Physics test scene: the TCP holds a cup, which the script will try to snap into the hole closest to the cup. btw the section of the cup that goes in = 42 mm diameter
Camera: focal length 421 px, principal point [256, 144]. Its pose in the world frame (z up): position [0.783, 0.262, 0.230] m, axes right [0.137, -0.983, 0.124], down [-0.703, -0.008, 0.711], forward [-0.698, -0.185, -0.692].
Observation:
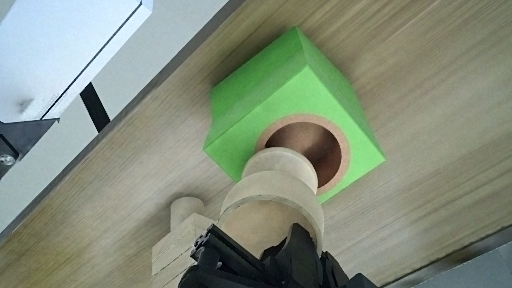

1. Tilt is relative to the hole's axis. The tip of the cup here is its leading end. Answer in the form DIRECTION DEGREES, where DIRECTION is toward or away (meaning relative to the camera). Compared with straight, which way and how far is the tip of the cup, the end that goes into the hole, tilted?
away 3

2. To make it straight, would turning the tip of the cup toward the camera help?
Yes

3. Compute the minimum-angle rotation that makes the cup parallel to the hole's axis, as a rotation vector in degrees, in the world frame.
[5, -2, -1]

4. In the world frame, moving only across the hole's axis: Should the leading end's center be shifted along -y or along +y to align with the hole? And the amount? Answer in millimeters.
10.7 mm -y

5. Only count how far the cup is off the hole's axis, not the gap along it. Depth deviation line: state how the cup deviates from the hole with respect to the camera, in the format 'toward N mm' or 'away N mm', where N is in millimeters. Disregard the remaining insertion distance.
away 11.5 mm

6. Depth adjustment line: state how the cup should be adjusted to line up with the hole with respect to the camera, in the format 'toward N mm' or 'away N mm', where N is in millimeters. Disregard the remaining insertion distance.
toward 11.5 mm

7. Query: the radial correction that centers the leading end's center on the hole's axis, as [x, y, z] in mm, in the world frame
[13.6, -10.7, -2.4]

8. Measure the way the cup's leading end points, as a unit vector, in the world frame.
[-0.36, -0.30, -0.89]

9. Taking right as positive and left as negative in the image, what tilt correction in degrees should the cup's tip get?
-5°

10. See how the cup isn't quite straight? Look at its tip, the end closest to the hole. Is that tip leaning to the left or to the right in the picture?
Right
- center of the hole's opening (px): [301, 158]
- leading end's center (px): [279, 181]
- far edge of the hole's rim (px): [303, 191]
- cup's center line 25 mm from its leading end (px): [274, 205]
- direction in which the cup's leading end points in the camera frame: [0.13, -0.38, 0.92]
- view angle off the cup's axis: 28°
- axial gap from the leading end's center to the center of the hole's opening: 4.3 mm
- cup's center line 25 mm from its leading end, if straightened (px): [279, 207]
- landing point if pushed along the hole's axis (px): [279, 177]
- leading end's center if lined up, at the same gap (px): [302, 161]
